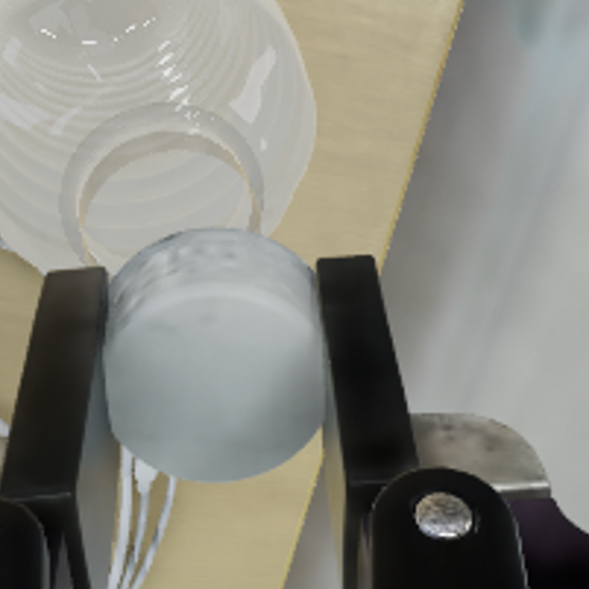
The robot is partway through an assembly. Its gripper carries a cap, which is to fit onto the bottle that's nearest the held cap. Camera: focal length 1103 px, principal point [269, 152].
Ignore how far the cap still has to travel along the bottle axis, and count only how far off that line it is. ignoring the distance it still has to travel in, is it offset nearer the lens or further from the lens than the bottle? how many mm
further from the lens, 2 mm

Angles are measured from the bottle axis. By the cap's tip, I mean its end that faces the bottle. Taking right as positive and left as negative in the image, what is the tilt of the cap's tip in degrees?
9°

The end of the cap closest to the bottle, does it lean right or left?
It leans right.

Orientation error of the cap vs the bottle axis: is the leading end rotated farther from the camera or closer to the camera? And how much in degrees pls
Farther, 2°
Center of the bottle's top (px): [166, 211]
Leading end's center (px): [215, 332]
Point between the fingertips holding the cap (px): [216, 322]
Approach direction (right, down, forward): [-0.21, -0.37, 0.90]
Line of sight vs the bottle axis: 26°
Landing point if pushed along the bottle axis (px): [179, 221]
